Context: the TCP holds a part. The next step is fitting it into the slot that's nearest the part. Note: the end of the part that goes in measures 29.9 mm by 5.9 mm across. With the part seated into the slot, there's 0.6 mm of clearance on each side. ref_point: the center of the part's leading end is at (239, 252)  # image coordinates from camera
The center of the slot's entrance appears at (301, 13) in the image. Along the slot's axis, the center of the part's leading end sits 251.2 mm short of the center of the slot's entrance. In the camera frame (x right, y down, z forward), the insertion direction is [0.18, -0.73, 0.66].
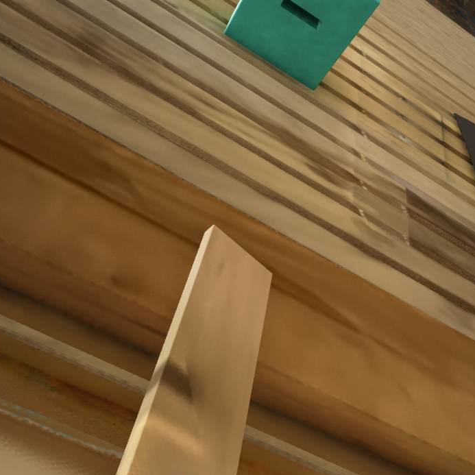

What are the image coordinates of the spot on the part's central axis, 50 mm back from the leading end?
(212, 352)

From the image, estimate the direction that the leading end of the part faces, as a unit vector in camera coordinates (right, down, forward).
[0.15, -0.62, 0.77]

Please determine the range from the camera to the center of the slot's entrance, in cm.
42.6 cm

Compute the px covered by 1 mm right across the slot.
1.4

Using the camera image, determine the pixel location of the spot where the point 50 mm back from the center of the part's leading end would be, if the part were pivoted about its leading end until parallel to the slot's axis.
(209, 366)

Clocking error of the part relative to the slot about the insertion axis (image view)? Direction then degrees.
CW 11 deg

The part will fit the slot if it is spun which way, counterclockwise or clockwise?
counterclockwise

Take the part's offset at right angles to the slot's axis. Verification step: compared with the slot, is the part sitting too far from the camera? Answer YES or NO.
NO

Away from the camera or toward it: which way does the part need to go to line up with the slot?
away

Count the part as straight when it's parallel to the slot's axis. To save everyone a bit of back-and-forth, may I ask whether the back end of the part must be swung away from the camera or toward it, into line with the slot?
Away

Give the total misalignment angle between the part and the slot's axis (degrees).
9°
